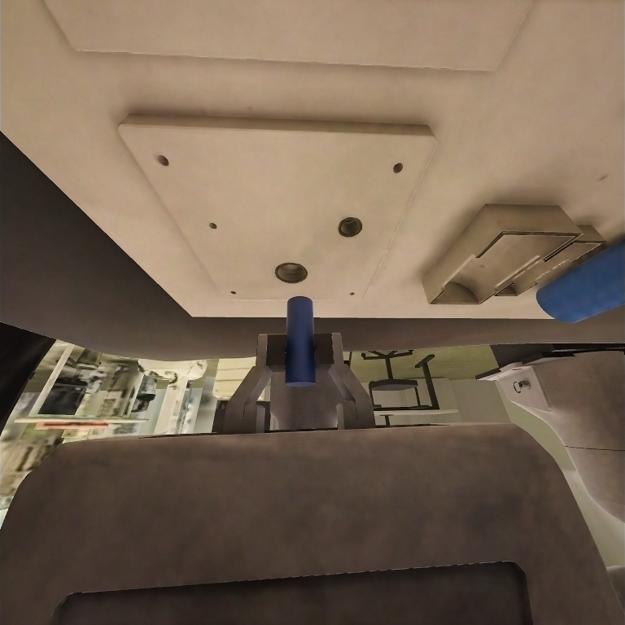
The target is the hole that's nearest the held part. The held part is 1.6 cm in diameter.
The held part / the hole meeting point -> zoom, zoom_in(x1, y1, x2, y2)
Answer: zoom_in(200, 240, 400, 440)
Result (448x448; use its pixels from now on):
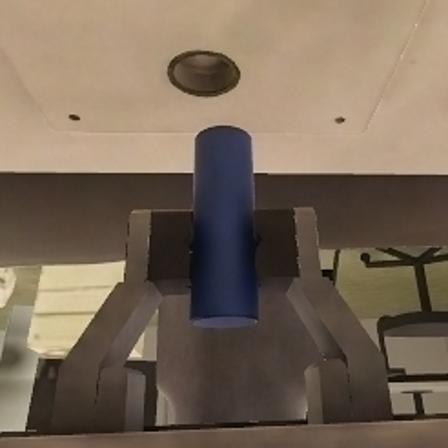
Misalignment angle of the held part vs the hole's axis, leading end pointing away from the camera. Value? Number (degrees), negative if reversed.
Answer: 0
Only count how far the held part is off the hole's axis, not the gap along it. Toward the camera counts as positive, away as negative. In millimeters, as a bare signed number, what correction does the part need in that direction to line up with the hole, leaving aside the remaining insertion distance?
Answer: 1
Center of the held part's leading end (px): [223, 139]
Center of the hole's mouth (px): [204, 75]
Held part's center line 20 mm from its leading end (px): [223, 206]
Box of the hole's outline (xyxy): [173, 55, 234, 93]
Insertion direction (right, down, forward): [-0.01, -0.88, 0.47]
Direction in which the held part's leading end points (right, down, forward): [-0.04, -0.88, 0.47]
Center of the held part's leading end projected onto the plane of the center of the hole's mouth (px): [224, 79]
